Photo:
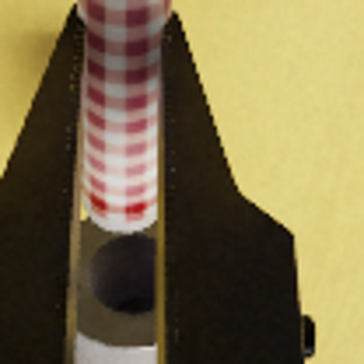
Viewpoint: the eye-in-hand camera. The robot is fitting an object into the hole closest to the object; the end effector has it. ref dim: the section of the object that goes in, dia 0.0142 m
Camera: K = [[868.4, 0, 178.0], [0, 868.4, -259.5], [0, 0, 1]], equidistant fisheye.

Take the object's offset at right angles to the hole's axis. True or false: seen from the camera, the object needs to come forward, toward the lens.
True
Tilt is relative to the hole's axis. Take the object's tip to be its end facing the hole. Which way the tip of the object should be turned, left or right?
It should be turned to the right.
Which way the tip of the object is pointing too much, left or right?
It points too much to the left.
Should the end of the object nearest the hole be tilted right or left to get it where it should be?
right
